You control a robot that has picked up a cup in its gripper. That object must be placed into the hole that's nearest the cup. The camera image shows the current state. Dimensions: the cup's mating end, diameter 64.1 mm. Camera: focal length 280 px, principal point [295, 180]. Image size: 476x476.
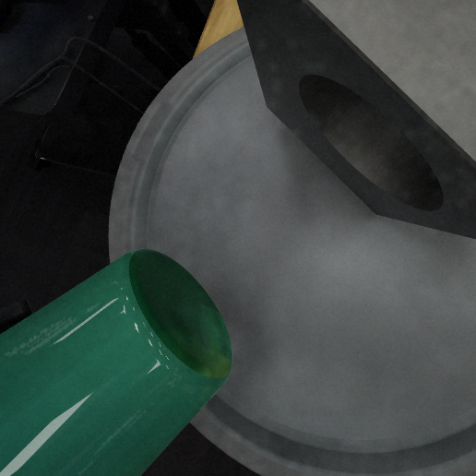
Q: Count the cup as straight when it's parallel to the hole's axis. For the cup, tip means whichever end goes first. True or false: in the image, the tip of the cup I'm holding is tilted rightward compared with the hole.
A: True
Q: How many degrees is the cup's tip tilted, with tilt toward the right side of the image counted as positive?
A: 6°
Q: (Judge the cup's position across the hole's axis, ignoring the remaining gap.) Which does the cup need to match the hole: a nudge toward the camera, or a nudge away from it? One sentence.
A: It needs a nudge toward the camera.
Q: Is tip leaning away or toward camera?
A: away
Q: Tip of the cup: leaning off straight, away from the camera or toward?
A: Away
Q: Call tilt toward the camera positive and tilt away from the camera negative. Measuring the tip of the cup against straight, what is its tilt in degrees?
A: -6°
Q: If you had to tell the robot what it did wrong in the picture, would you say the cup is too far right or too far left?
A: I'd say it's too far left.
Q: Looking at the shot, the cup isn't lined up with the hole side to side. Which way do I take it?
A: Right
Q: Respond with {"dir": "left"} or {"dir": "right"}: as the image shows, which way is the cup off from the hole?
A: {"dir": "left"}
